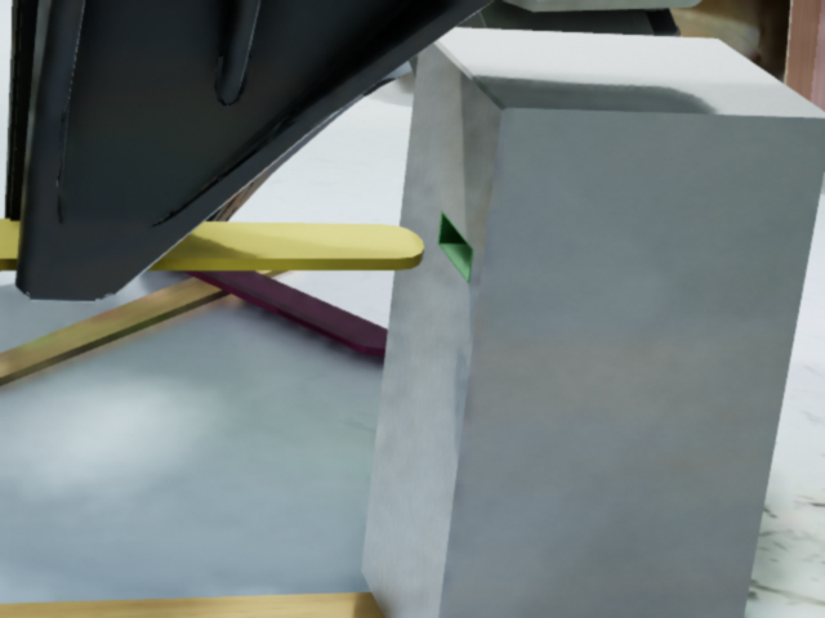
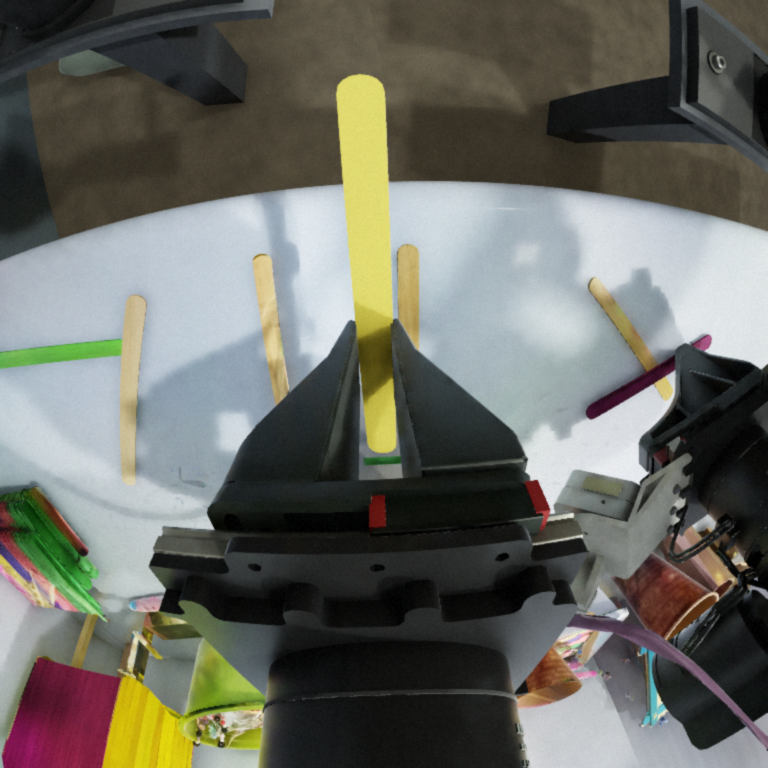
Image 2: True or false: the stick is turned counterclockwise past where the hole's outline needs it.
False
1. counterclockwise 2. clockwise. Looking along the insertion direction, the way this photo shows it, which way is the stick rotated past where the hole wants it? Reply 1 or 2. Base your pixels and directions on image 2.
2
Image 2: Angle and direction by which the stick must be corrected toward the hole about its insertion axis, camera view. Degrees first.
4° counterclockwise
